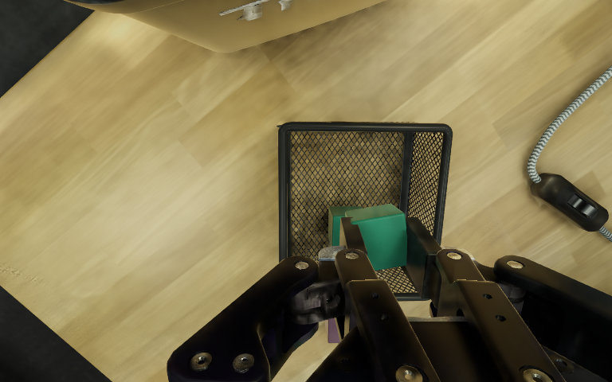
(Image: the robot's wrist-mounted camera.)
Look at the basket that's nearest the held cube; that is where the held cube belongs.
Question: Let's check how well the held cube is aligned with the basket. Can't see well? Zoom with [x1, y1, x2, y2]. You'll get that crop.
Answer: [220, 92, 510, 382]
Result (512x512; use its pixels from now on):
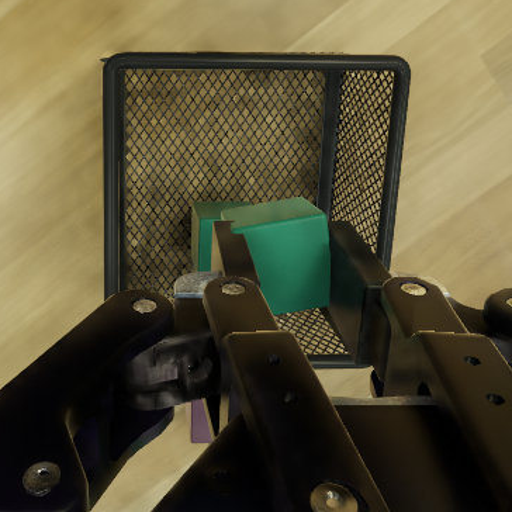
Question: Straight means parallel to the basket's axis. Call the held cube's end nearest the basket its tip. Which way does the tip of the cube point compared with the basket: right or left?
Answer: Right
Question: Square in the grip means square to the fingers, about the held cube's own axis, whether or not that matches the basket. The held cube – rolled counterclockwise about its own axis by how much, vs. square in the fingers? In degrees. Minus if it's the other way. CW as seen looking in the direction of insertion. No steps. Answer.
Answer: 9
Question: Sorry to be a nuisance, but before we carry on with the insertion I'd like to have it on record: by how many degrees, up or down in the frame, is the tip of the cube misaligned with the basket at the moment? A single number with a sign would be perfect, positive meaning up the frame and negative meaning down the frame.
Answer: -5°
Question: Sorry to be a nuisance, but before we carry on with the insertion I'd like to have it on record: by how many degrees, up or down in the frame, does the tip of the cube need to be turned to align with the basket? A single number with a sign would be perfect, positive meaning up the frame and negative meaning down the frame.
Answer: +5°
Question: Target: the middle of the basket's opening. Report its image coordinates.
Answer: x=251, y=223
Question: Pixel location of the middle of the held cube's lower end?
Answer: x=267, y=243
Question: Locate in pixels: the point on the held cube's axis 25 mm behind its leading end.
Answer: x=283, y=268
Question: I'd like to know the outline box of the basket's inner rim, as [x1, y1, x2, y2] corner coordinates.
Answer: [115, 68, 398, 363]
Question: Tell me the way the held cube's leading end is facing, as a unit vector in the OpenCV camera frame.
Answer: [0.01, -0.16, 0.99]
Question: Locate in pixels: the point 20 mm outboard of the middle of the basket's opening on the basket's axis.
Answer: x=264, y=244
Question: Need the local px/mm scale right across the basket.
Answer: 2.9
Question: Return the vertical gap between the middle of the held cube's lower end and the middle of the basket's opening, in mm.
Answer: 21 mm
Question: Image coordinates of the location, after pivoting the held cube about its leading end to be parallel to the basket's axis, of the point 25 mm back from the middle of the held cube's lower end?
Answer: x=289, y=276
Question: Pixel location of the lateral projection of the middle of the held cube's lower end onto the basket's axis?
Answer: x=265, y=245
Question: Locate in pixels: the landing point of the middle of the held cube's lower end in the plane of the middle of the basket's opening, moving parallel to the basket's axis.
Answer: x=252, y=221
